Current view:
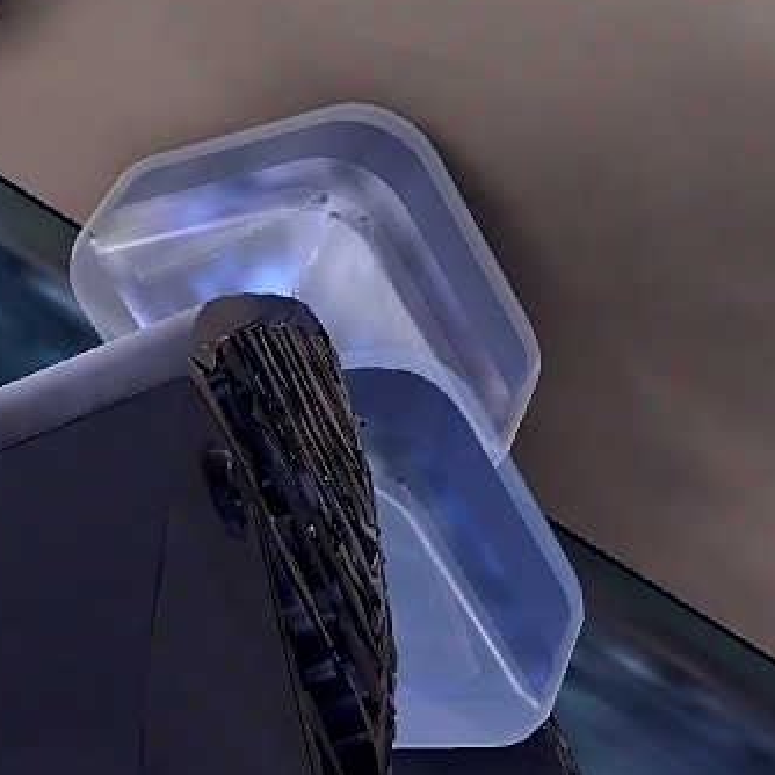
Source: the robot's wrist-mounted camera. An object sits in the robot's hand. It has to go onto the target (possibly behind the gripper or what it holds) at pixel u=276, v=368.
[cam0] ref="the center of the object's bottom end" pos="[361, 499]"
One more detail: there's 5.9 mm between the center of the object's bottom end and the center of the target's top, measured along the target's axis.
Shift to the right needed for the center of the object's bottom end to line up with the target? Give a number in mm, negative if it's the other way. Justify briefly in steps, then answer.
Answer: Leading end at [361, 499], target at [276, 368]
Gap along the axis ≈ 5.9 mm
Pushed straight on, it lands at [383, 454]
Its miss has a component of 133.7 px to the right
Scale that way ≈ 10.97 px/mm
Offset = 133.7 / 10.97 = 12.2 mm
=> -12.2

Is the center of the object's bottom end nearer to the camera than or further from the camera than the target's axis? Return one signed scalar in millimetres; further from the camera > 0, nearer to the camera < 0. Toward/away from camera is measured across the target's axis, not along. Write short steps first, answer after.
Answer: Leading end at [361, 499], target at [276, 368]
Gap along the axis ≈ 5.9 mm
Pushed straight on, it lands at [383, 454]
Its miss has a component of 27.0 px further from the camera
Scale that way ≈ 7.23 px/mm
Offset = 27.0 / 7.23 = 3.7 mm
=> +3.7

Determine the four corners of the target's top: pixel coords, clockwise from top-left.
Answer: [34, 255], [345, 178], [525, 485], [220, 524]

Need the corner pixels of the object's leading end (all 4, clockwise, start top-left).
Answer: [115, 377], [446, 325], [613, 625], [292, 641]

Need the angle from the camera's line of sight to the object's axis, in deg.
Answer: 51°

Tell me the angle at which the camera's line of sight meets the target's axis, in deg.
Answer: 48°

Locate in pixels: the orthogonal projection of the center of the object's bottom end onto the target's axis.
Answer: [252, 412]
